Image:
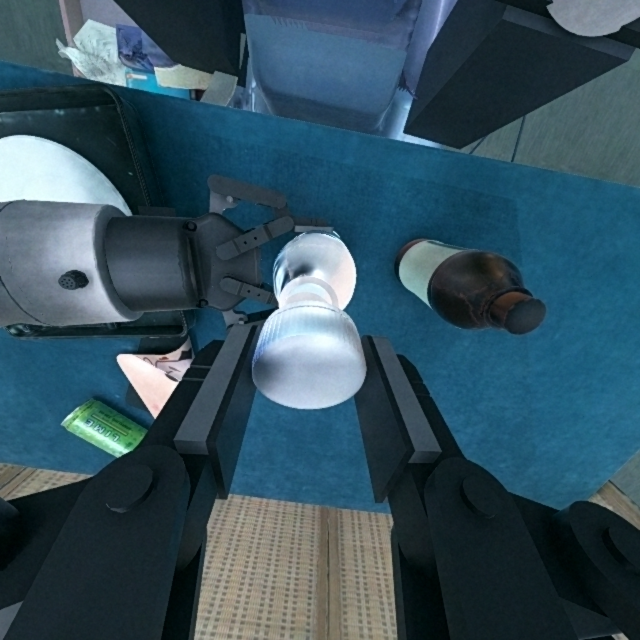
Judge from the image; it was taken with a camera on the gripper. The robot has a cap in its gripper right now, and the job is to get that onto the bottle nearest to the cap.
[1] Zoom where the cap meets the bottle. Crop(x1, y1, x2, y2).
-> crop(200, 250, 390, 440)
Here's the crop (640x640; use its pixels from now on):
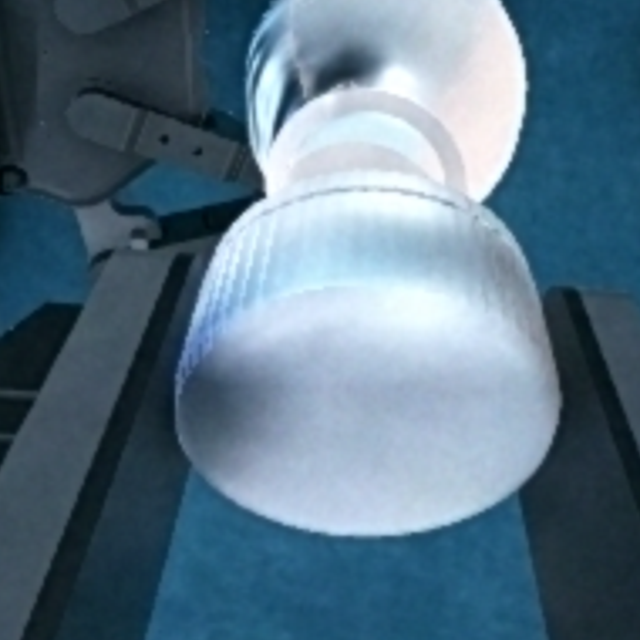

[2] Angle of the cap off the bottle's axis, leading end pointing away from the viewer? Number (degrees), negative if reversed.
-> -15

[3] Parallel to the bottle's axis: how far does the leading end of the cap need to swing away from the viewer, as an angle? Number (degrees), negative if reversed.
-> 15

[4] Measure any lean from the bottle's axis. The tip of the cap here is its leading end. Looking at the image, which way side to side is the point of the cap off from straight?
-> Left

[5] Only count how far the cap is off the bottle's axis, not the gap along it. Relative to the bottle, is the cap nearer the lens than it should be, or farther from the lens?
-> Nearer
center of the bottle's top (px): (357, 228)
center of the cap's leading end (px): (370, 300)
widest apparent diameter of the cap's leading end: 323 px
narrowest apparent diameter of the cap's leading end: 235 px
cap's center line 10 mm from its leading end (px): (368, 376)
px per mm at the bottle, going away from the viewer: 6.6
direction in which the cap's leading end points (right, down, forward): [-0.02, -0.63, 0.78]
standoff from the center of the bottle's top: 3.11 cm
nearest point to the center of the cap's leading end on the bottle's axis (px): (332, 344)
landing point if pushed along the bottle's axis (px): (386, 193)
